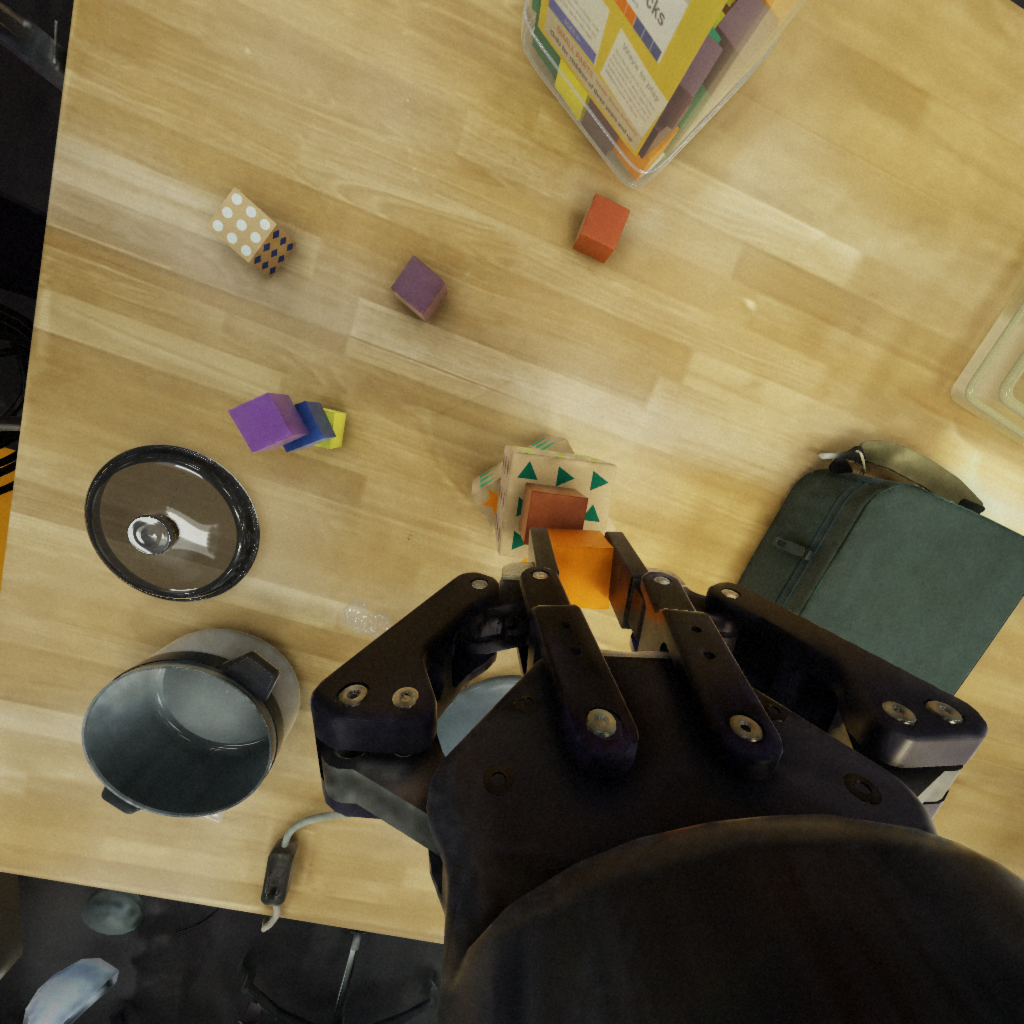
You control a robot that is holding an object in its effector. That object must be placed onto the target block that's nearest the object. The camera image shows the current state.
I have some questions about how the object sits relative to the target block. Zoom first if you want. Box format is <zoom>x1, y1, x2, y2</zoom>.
<zoom>450, 420, 680, 650</zoom>
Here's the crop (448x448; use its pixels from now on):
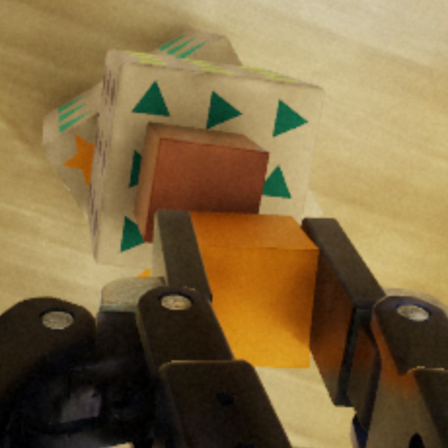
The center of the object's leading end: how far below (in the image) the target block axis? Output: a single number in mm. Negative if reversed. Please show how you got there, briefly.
Leading end at (232, 266), target block at (206, 198)
Gap along the axis ≈ 3.4 mm
Pushed straight on, it lands at (229, 261)
Its miss has a component of 63.9 px down in the image
Scale that way ≈ 4.18 px/mm
Offset = 63.9 / 4.18 = 15.3 mm
Answer: 15.3
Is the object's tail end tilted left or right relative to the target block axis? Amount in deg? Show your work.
Leading end at (232, 266)
20 mm back along its center line: (247, 298)
If it were straight, that would be at (253, 298)
The difference has a component of 5.3 px left
At about 4.82 px/mm, that's 5.3 / 4.82 = 1.1 mm
Its tail end leans asin(1.1 / 20) = 3° that way, so its leading end points right
Answer: left, 3°
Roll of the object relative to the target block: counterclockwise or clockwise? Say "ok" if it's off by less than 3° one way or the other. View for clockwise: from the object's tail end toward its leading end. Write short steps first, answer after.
Across its leading end, its midline runs from (176, 263) to (287, 268)
Matched to the target block, that would run from (177, 258) to (286, 273)
So it's rolled about 6° counterclockwise
Answer: counterclockwise
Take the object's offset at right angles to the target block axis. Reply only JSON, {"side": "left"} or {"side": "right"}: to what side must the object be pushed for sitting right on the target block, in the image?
{"side": "left"}
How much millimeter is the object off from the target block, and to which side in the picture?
5.7 mm to the right
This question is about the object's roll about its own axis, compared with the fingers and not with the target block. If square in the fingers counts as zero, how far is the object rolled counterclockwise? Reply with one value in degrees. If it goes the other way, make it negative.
0
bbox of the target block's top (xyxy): [142, 137, 271, 256]
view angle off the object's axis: 21°
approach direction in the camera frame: [-0.08, -0.22, 0.97]
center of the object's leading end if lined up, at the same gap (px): (209, 201)
